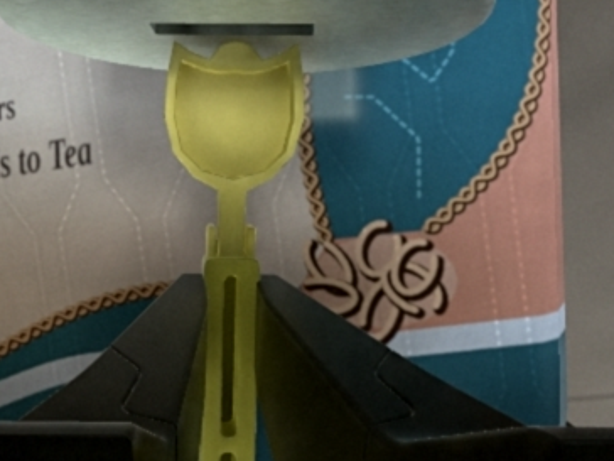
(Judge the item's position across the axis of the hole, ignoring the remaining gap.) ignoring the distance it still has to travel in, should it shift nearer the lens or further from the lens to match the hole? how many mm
nearer the lens, 5 mm

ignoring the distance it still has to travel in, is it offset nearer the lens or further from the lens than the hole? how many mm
further from the lens, 5 mm

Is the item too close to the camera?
No.

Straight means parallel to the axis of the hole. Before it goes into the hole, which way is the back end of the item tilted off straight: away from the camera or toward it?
The back end is tilted 4.1° away from the camera.

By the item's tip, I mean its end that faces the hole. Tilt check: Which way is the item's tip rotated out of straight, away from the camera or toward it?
The tip is rotated 4.1° toward the camera.

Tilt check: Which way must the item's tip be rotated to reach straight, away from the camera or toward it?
The tip must be rotated 4.1° away from the camera.
